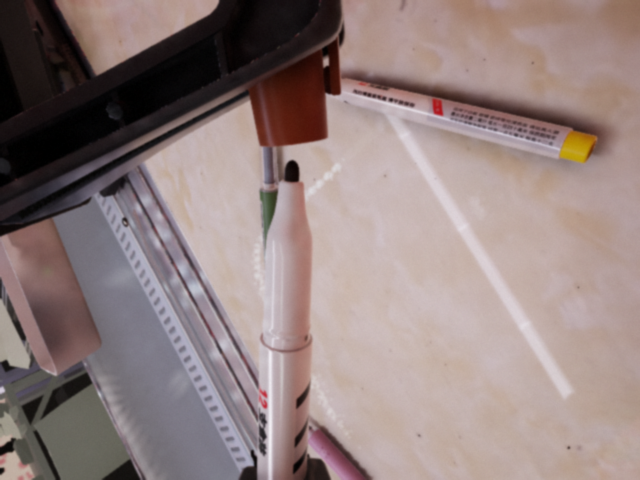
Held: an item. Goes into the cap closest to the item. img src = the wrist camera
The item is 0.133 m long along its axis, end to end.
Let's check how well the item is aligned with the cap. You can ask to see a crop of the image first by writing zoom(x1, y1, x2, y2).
zoom(200, 70, 420, 290)
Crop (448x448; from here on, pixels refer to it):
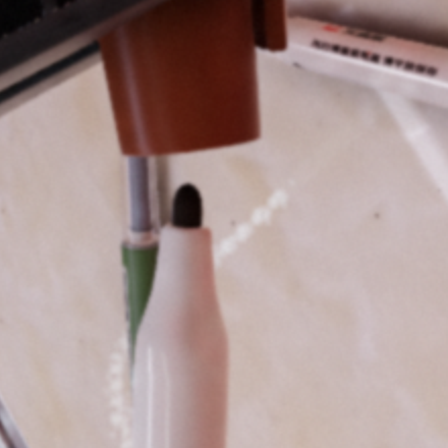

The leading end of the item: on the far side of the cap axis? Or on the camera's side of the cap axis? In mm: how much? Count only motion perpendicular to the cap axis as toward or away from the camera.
Unclear from this view: probably between 1 mm to the far side and 11 mm to the far side. I'd look again from closer, or from another side.
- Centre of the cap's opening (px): [191, 147]
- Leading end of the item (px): [188, 183]
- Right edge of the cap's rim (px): [253, 139]
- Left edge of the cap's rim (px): [130, 154]
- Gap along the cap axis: 3 mm
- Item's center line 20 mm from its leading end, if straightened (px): [219, 413]
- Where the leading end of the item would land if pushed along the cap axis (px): [183, 145]
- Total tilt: 9.7 deg
